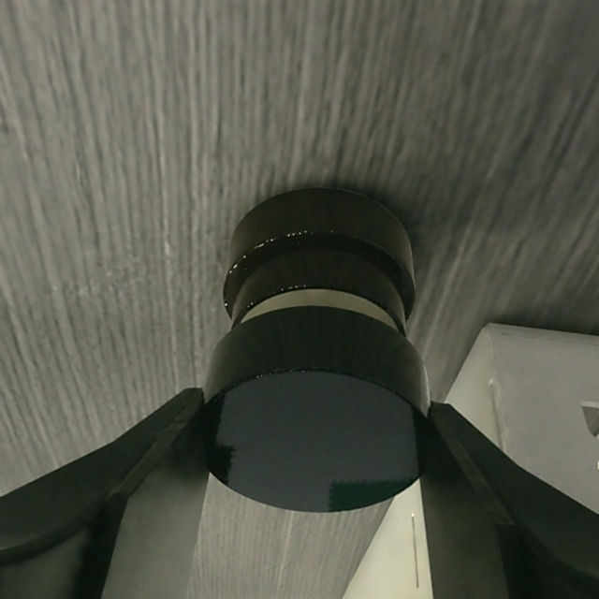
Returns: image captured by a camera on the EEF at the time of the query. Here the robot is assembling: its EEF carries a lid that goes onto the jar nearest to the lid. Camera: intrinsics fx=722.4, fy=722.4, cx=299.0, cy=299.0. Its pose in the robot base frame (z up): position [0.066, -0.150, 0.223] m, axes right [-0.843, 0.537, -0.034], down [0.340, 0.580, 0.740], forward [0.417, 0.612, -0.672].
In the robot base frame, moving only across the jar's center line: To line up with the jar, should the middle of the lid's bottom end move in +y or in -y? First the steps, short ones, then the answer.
Move right ≈ 0.2 mm, along [-0.85, 0.53, 0.00]
Move away from the camera ≈ 7.0 mm, along [0.53, 0.85, 0.00]
y: 0.2 × 0.53 + 7.0 × 0.85 = 6.1 mm
Answer: +y
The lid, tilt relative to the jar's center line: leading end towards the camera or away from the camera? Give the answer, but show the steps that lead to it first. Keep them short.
If it were straight, the lid would be seen about 55° from end-on
It's seen about 49° from end-on
Its tail end leans 55 - 49 = 6° towards the camera, so its leading end points away from the camera
Answer: away
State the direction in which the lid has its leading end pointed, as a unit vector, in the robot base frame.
[0.04, 0.09, -1.00]
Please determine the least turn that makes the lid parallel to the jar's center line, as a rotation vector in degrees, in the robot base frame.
[-5, 2, 0]
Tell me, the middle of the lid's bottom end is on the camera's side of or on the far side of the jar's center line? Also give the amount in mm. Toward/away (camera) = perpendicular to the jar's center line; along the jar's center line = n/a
camera's side, 7.0 mm
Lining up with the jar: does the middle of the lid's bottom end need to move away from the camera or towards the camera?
away
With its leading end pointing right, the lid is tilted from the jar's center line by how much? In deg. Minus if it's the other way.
1
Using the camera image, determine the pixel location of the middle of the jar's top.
(317, 345)
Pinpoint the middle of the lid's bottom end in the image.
(316, 385)
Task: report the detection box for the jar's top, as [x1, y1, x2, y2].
[228, 284, 406, 395]
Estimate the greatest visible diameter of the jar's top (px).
178 px
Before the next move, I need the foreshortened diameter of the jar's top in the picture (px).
111 px
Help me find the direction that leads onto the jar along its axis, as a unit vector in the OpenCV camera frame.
[0.03, -0.74, 0.67]
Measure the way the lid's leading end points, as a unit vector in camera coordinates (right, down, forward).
[0.05, -0.67, 0.74]
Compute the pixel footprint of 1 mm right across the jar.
4.4
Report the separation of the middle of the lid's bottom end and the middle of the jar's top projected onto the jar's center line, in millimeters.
16.1 mm
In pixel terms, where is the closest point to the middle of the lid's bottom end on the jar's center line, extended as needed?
(316, 405)
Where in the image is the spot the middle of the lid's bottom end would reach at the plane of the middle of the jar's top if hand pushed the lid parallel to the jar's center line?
(317, 325)
